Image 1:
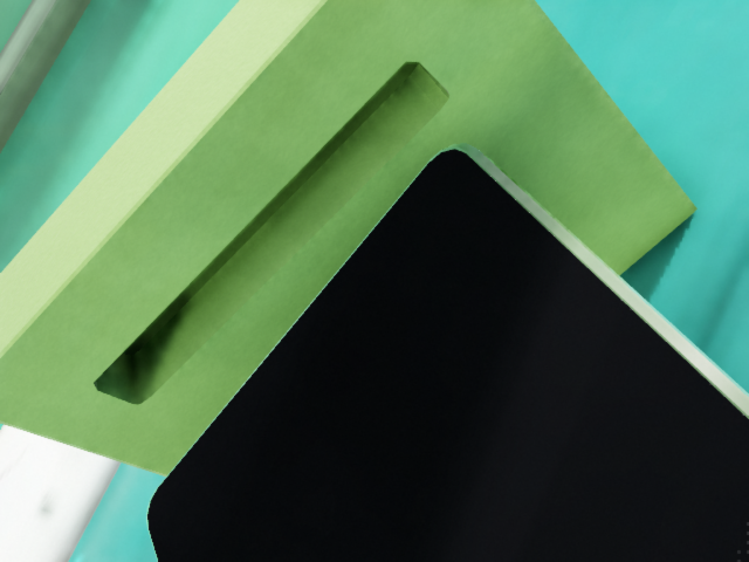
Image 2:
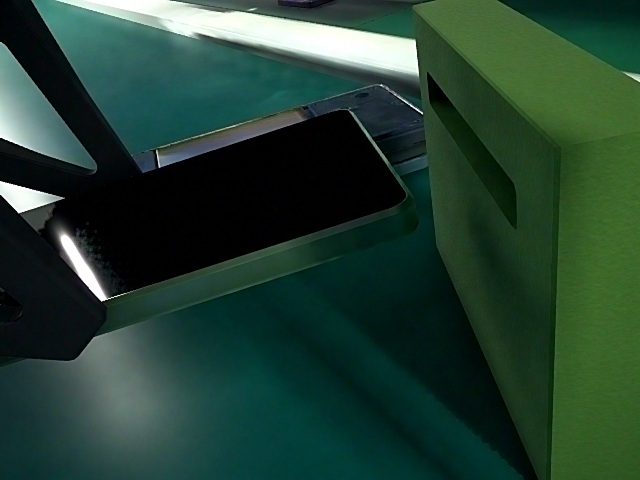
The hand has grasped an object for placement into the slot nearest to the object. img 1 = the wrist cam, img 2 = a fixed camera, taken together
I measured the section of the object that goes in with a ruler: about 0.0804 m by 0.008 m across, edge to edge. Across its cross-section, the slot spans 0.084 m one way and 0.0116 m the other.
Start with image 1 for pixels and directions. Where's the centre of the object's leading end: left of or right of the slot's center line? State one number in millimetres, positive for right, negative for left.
0.4
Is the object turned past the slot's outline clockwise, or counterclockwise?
counterclockwise
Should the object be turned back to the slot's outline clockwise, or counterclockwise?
clockwise
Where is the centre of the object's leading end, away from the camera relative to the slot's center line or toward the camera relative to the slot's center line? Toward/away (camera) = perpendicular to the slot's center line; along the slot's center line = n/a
Away
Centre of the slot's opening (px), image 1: x=262, y=249
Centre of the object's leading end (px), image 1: x=297, y=337
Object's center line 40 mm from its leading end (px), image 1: x=418, y=544
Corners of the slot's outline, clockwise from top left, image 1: x=412, y=55, x=453, y=96, x=140, y=407, x=88, y=387
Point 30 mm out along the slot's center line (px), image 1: x=306, y=368
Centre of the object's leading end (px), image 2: x=380, y=154
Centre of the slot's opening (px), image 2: x=462, y=135
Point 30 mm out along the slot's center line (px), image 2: x=353, y=157
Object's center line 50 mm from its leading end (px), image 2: x=206, y=211
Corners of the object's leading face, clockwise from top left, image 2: x=350, y=106, x=417, y=196, x=424, y=227, x=356, y=127
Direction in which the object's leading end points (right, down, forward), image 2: [0.95, -0.31, -0.01]
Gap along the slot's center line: 22.8 mm
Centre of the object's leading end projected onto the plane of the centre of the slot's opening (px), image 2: x=462, y=137
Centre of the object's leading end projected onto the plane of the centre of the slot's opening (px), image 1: x=265, y=251
